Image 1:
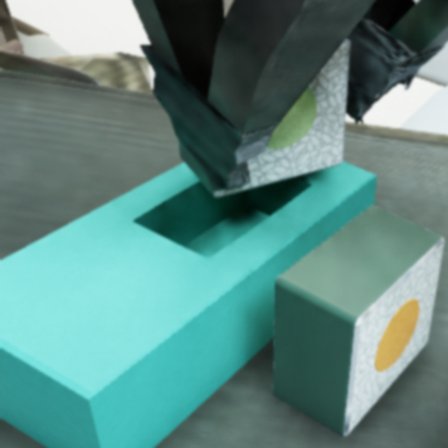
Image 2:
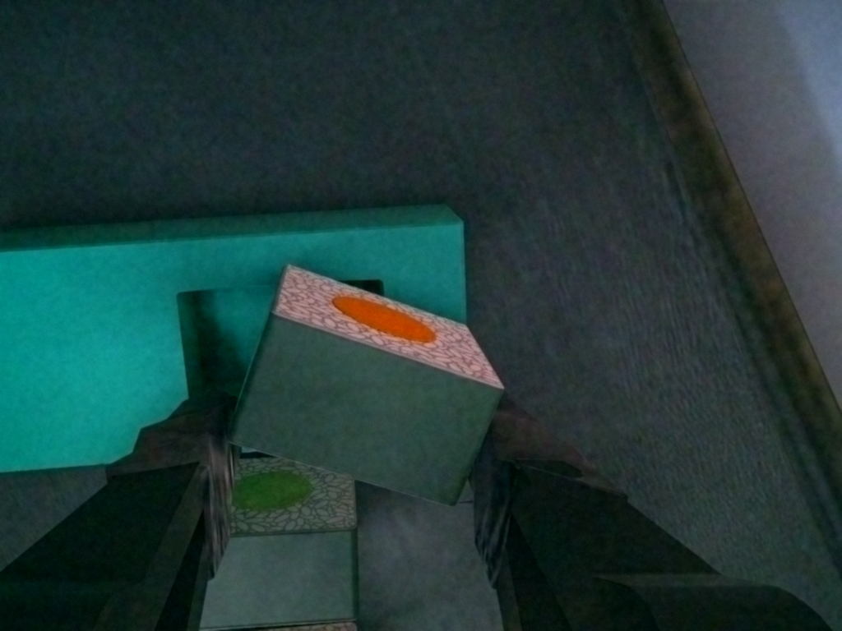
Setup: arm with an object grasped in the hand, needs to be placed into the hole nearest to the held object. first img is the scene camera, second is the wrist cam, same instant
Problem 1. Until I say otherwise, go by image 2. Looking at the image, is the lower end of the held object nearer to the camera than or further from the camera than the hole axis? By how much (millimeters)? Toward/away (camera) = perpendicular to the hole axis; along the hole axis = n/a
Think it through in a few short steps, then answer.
Image 2: leading end at (359, 344), hole at (285, 344)
Image 1: leading end at (264, 162), hole at (228, 201)
Let g be the gap along the axis, d the offset away from image 2's camera, and s the offset to the right in image 2
s ≈ 14.1 mm
In image 2 it looks -2.2 mm out along the axis: 0.29 g + 0.95 d - 0.14 s = -2.2
In image 1 it looks 10.1 mm out along the axis: 0.82 g - 0.44 d + 0.37 s = 10.1
Solving: g = 5.0 mm, d = -1.8 mm
Answer: Nearer, 1.8 mm
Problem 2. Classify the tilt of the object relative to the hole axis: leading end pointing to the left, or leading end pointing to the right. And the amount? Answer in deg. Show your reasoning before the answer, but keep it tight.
Leading end at (359, 344)
30 mm back along its center line: (367, 399)
If it were straight, that would be at (365, 399)
The difference has a component of 1.8 px to the right
At about 6.41 px/mm, that's 1.8 / 6.41 = 0.3 mm
Its rear end leans asin(0.3 / 30) = 1° that way, so its leading end points to the left
Answer: Left, 1 degree
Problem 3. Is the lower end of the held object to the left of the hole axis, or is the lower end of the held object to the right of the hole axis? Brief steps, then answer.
Leading end at (359, 344), hole at (285, 344)
Gap along the axis ≈ 5.0 mm
Pushed straight in, it lands at (358, 337)
Its miss has a component of 72.7 px to the right
Scale that way ≈ 5.17 px/mm
Offset = 72.7 / 5.17 = 14.1 mm
Answer: Right
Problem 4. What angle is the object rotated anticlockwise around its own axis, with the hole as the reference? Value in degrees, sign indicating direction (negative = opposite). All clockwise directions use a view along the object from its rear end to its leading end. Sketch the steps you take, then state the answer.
Across its leading end, its midline runs from (266, 314) to (448, 373)
Matched to the hole, that would run from (262, 351) to (455, 337)
So it's rolled about 23° clockwise
Answer: -23
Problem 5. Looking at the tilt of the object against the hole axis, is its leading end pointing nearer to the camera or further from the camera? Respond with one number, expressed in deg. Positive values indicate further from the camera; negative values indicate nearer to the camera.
0
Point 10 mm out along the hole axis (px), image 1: (226, 168)
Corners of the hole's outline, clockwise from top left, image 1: (130, 220), (243, 155), (313, 185), (209, 259)
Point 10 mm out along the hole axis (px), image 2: (283, 359)
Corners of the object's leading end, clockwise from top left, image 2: (284, 262), (468, 324), (429, 421), (249, 364)
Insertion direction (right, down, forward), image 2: [-0.10, -0.25, 0.96]
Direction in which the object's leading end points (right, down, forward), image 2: [-0.11, -0.25, 0.96]
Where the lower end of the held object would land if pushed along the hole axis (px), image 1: (264, 177)
